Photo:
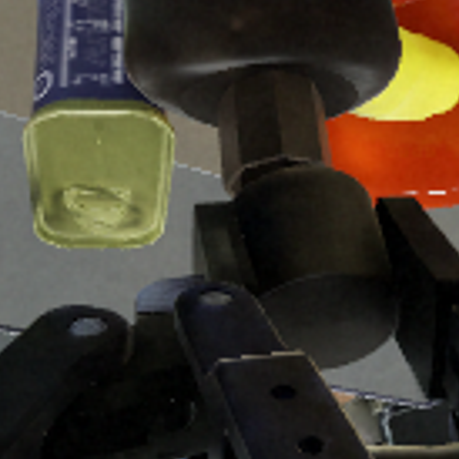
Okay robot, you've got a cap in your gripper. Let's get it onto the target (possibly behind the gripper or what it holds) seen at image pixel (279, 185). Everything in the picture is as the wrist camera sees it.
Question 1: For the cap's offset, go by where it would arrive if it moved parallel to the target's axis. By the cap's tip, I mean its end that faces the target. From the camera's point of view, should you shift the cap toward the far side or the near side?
The far side

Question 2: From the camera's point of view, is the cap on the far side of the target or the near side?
The near side

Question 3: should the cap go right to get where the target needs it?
no

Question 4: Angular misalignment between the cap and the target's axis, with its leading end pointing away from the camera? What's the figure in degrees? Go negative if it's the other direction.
+14.1

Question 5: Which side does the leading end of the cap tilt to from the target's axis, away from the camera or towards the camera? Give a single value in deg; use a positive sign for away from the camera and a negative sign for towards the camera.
+14.1
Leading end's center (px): [296, 219]
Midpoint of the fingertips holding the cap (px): [299, 246]
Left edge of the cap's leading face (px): [221, 231]
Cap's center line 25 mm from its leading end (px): [318, 322]
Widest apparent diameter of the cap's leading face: 153 px
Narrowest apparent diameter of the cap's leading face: 102 px
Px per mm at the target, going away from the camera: 2.2
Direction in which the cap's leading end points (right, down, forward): [-0.04, -0.68, 0.73]
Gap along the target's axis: 17.9 mm
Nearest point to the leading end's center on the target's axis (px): [288, 256]
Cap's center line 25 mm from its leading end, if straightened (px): [312, 339]
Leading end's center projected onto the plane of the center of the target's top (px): [287, 144]
